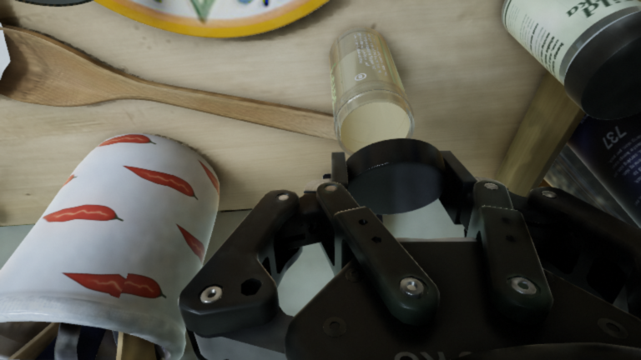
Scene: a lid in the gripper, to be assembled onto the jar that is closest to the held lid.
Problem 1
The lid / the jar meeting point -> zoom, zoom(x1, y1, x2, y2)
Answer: zoom(280, 30, 480, 230)
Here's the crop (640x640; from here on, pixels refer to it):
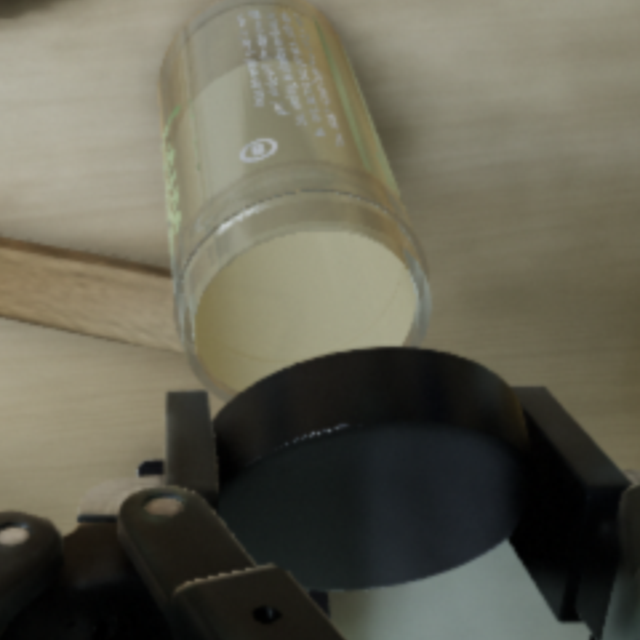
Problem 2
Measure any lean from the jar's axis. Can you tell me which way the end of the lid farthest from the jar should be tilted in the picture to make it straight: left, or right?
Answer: Right
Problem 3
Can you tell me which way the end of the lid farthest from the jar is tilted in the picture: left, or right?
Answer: Left
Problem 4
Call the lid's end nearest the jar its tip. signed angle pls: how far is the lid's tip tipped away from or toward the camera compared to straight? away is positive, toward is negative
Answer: -10°
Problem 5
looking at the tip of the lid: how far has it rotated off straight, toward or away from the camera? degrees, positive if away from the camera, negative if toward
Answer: -10°
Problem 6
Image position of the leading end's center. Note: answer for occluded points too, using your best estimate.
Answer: (356, 449)
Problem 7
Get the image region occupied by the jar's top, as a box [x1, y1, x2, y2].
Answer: [183, 221, 432, 418]
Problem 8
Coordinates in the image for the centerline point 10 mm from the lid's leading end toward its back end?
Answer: (365, 502)
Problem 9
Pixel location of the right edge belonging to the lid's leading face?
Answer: (522, 419)
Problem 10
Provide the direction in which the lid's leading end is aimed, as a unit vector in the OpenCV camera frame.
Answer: [-0.01, -0.84, 0.55]
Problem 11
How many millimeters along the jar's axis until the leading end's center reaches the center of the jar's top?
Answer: 33 mm
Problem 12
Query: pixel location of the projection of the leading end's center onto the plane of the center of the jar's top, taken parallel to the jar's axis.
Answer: (324, 321)
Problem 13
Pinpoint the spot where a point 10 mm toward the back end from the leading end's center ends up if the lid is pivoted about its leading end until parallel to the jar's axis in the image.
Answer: (367, 495)
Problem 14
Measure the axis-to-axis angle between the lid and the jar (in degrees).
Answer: 10°
